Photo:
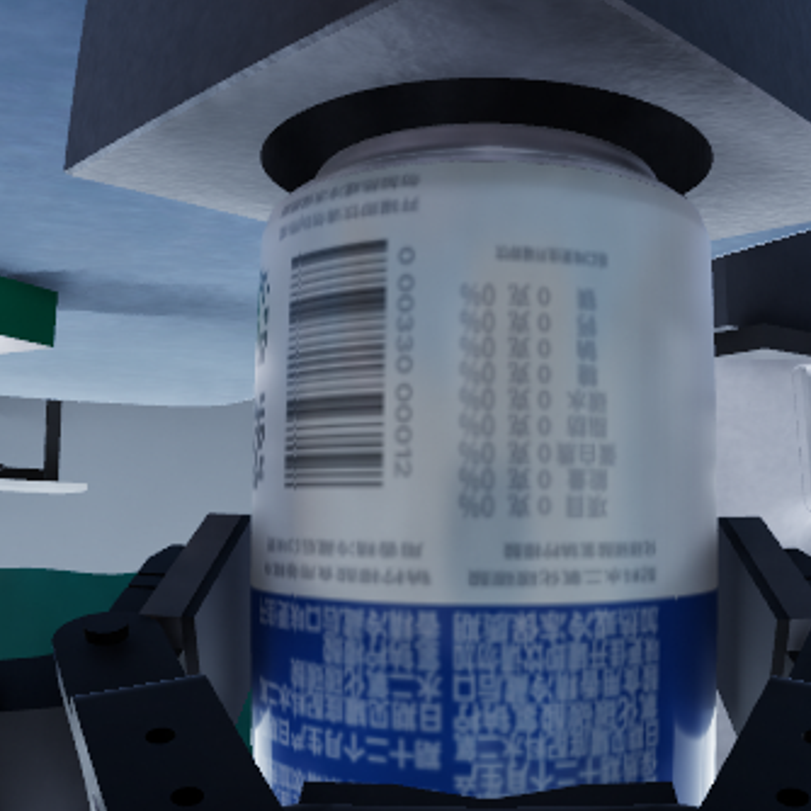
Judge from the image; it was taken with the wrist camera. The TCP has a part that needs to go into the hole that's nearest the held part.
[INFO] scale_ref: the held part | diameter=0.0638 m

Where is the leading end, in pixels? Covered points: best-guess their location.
[486, 181]
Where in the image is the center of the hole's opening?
[486, 169]
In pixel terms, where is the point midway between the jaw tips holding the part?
[484, 583]
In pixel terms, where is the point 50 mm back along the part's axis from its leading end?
[484, 530]
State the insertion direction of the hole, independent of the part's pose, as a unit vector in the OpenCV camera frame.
[0.00, -0.99, 0.15]
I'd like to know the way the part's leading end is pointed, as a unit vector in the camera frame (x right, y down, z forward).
[0.00, -0.99, 0.15]
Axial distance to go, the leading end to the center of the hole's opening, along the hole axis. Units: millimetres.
2.9 mm
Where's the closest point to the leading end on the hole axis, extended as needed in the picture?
[486, 187]
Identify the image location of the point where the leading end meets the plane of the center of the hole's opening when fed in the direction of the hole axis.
[486, 163]
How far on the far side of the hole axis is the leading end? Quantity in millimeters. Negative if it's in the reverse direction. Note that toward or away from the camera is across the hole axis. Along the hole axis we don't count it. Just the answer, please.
-2.7
